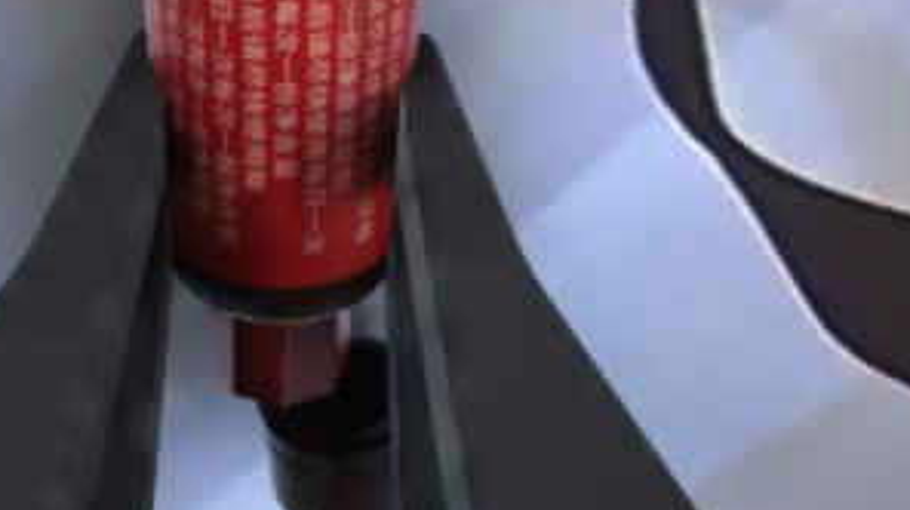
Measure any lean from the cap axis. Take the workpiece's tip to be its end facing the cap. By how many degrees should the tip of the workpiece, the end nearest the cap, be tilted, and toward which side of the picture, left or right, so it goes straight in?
7° to the right
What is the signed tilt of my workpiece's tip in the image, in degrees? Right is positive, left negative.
-7°
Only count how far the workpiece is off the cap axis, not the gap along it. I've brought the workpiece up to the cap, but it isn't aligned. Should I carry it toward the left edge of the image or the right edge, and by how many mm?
The right edge, 6.6 mm
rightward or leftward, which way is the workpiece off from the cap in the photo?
leftward
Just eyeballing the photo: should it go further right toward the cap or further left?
It should go further right.
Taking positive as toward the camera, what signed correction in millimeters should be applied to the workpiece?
-1.2 mm
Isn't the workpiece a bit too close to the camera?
Yes
